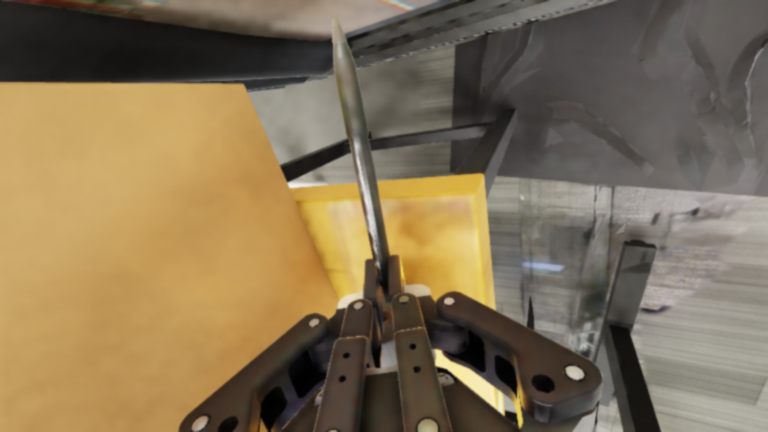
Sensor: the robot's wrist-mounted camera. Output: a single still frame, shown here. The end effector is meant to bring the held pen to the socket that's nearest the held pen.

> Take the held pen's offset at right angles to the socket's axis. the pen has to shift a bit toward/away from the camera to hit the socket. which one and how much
away, 5 mm
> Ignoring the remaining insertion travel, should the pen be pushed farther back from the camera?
Yes.
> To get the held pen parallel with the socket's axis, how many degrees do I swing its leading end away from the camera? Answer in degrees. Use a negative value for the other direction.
-4.0
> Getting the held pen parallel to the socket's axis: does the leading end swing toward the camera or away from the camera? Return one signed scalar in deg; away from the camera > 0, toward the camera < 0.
-4.0
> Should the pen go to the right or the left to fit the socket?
It should go to the left.
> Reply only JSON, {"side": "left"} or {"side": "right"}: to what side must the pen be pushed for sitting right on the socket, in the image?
{"side": "left"}
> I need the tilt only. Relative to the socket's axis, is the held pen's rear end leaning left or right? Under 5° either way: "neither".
right
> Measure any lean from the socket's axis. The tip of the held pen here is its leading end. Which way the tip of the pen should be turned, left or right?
It should be turned to the right.
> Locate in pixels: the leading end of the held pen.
(390, 299)
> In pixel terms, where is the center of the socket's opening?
(381, 317)
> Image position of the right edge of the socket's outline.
(390, 313)
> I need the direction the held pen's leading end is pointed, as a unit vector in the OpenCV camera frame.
[0.17, 0.93, 0.33]
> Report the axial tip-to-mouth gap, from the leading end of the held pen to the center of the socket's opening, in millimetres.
11 mm
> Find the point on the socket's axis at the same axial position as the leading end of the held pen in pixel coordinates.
(375, 301)
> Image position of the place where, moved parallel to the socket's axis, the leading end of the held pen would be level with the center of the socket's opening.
(396, 315)
